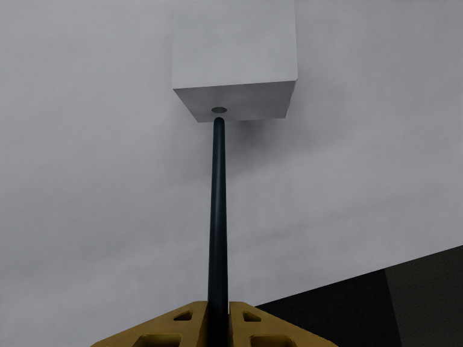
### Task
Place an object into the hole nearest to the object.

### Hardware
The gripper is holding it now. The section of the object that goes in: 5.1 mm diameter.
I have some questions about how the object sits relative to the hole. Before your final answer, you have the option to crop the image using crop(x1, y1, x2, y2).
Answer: crop(180, 80, 280, 180)
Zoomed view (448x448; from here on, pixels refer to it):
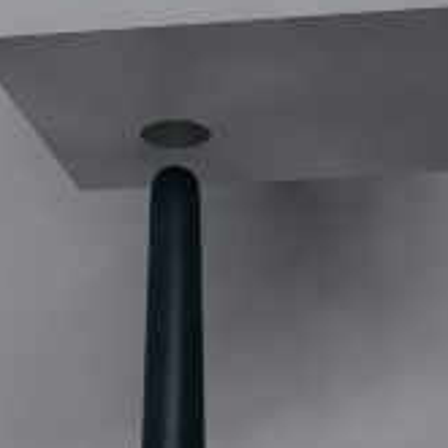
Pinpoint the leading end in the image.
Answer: (175,168)
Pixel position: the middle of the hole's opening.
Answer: (175,134)
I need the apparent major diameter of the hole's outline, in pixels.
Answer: 71 px
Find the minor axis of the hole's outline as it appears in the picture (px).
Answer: 28 px
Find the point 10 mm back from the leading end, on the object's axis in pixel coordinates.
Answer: (174,274)
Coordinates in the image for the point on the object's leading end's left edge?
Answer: (151,168)
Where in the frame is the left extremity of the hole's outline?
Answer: (139,134)
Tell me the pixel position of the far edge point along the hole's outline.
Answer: (175,148)
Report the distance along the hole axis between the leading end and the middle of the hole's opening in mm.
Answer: 2 mm
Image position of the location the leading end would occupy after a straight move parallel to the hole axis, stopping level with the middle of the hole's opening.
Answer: (175,145)
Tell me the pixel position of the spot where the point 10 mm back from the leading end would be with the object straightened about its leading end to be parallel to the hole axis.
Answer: (175,276)
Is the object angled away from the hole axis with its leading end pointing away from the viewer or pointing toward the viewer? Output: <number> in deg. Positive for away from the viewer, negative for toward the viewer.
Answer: +2.4
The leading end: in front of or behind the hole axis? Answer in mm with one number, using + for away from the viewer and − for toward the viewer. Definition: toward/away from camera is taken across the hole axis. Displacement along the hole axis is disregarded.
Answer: +2
